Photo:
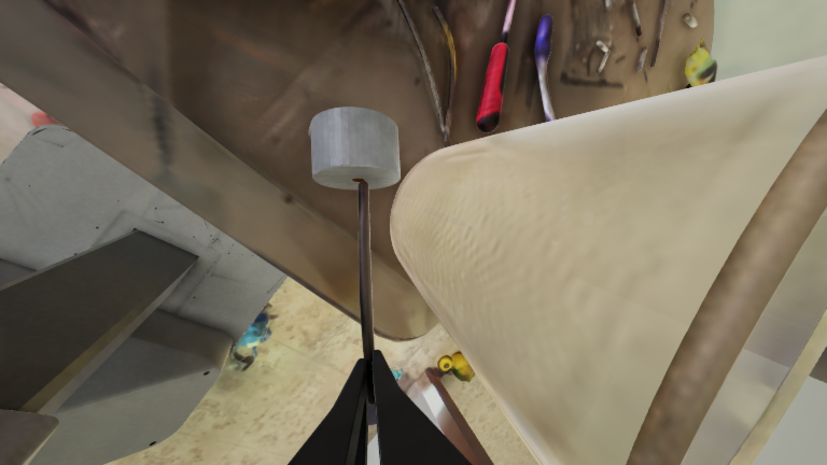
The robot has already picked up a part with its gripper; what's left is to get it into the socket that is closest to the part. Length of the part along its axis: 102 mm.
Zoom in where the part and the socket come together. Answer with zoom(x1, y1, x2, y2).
zoom(290, 160, 400, 270)
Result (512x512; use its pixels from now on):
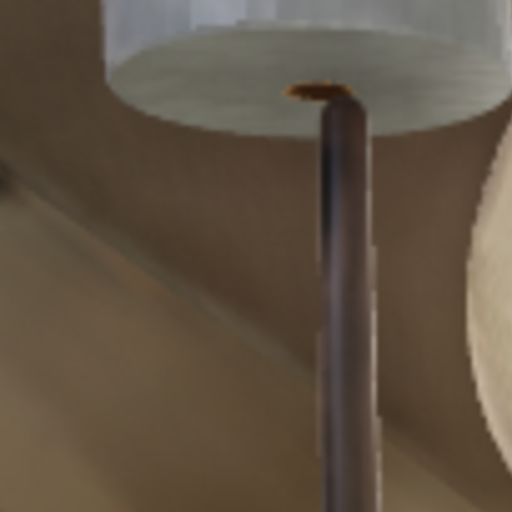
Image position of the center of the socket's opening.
(319, 91)
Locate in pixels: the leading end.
(343, 95)
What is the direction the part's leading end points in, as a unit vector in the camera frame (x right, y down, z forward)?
[-0.06, -1.00, 0.08]
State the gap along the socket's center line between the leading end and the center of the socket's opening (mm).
1.0 mm
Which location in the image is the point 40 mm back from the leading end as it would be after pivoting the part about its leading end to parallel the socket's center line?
(360, 486)
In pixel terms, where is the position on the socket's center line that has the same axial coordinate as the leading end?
(319, 101)
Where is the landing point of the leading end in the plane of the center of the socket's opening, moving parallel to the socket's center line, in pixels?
(342, 85)
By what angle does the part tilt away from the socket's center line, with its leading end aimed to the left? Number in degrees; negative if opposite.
-0.1
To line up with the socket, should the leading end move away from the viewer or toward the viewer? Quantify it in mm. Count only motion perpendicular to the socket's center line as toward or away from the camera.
away, 2.3 mm
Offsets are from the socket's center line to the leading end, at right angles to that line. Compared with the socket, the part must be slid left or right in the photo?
Left
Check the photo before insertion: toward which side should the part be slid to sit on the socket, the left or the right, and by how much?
The left, 2.4 mm
